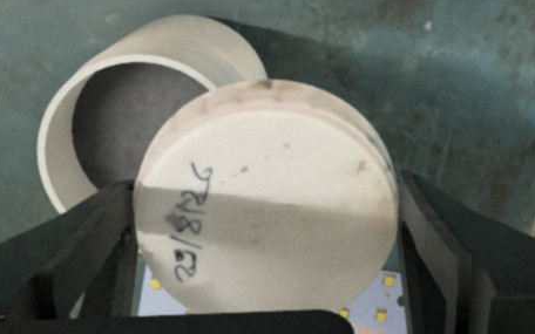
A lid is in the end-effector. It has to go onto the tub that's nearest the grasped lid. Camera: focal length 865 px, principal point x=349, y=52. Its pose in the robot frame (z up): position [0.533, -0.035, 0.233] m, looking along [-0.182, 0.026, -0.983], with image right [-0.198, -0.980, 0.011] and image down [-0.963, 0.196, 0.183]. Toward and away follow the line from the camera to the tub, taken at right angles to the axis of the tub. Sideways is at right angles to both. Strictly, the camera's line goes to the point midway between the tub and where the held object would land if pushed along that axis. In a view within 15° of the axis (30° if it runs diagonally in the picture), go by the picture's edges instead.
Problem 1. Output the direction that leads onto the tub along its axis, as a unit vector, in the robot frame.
[0.00, 0.00, -1.00]

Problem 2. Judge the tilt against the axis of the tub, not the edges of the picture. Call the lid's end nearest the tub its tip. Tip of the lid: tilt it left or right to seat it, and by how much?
Right by 8.5°

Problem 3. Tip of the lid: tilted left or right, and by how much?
Left by 8.5°

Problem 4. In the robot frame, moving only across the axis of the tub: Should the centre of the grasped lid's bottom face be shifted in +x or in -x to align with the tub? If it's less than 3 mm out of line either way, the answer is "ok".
+x

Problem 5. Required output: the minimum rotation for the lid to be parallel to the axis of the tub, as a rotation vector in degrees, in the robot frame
[-1, 13, 0]

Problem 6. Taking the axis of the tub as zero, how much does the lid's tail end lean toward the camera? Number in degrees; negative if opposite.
-9.5

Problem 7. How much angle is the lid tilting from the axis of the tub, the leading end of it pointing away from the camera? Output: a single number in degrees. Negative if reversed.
-9.5

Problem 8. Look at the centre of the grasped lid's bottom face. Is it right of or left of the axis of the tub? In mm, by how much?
Right, 32.2 mm

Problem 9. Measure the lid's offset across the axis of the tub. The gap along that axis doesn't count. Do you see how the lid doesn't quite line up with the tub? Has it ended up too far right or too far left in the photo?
It's ended up too far right.

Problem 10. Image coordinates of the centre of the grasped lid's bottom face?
x=268, y=192

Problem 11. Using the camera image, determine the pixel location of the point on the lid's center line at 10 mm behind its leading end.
x=267, y=215

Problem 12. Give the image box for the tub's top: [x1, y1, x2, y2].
[36, 54, 246, 254]

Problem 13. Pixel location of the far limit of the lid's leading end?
x=216, y=287

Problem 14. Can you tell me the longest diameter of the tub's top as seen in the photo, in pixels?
211 px

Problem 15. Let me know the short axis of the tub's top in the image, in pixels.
197 px

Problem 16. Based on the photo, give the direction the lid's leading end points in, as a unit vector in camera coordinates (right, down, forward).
[-0.07, -0.39, 0.92]

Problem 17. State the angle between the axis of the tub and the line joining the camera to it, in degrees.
21.5°

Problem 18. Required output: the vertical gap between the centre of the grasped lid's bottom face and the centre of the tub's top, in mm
7.9 mm

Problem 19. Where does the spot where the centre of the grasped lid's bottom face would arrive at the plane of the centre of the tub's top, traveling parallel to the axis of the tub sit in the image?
x=270, y=182
